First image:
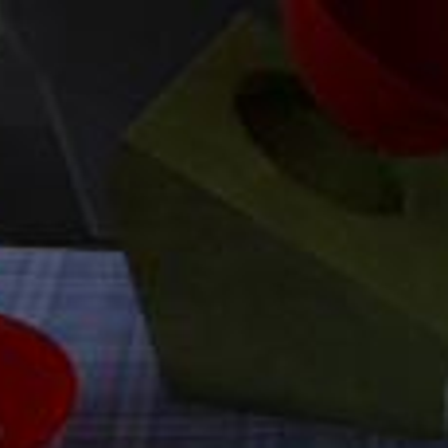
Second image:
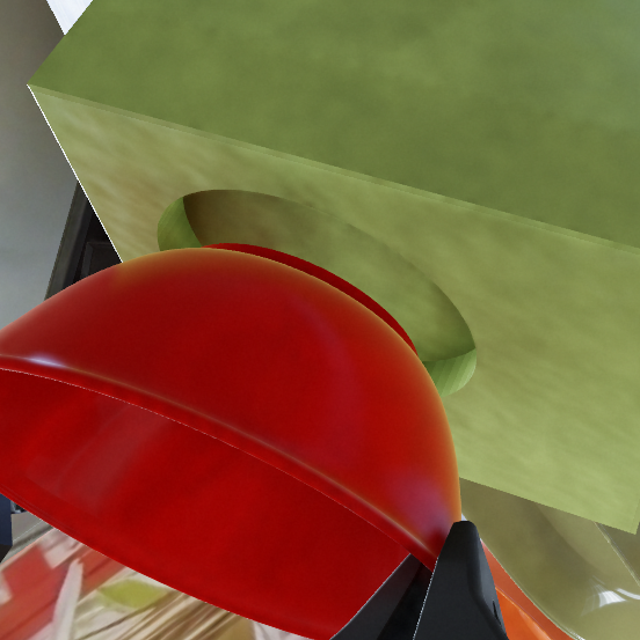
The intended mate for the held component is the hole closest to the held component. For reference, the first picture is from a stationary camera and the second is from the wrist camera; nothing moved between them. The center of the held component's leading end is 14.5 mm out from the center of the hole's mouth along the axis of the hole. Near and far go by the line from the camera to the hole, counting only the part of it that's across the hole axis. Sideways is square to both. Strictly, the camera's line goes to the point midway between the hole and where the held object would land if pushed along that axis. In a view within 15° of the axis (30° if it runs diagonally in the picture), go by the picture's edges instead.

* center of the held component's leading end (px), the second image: (299, 327)

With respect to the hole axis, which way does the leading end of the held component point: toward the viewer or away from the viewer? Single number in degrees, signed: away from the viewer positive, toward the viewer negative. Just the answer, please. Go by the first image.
-0.4
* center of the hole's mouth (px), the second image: (315, 307)
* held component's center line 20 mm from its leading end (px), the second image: (258, 406)
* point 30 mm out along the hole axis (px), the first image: (359, 86)
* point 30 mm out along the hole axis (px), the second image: (258, 416)

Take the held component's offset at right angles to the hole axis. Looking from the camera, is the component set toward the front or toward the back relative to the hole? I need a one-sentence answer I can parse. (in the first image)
It is set toward the back.

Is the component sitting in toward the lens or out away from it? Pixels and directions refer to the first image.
out
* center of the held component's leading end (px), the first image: (366, 109)

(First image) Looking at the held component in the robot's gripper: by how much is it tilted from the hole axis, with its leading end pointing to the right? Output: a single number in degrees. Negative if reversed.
-0.7
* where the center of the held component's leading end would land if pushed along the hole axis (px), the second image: (327, 273)

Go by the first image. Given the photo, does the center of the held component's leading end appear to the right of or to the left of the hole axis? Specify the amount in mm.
right, 6.1 mm

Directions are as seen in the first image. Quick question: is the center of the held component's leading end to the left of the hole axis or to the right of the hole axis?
right
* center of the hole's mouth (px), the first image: (330, 143)
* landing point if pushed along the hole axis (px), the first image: (352, 135)
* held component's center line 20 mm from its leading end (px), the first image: (386, 72)
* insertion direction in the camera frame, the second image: [0.34, -0.81, 0.48]
